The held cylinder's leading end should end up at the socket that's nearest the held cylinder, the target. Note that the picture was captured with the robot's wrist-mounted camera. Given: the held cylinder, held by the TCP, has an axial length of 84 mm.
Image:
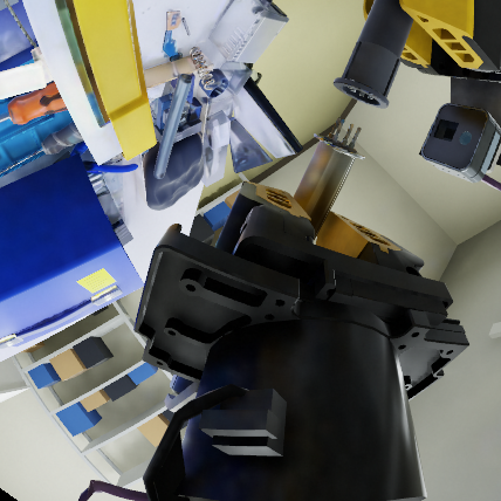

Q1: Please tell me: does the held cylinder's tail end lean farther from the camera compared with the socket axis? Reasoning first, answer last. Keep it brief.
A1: If it were straight, the held cylinder would be seen about 84° from end-on
It's seen about 89° from end-on
Its tail end leans 89 - 84 = 5° farther from the camera, so its leading end points closer to the camera
So: Yes

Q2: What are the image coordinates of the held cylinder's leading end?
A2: (350, 122)

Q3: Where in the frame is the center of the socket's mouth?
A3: (360, 95)

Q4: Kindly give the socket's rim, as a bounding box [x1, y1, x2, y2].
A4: [340, 86, 379, 105]

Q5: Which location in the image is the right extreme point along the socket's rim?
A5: (379, 104)

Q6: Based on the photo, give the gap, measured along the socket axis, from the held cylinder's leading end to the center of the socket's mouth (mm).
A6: 13.8

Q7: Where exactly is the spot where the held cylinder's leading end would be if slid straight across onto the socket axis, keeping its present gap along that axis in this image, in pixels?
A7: (348, 120)

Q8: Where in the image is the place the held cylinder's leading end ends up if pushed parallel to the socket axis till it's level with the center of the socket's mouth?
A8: (361, 98)
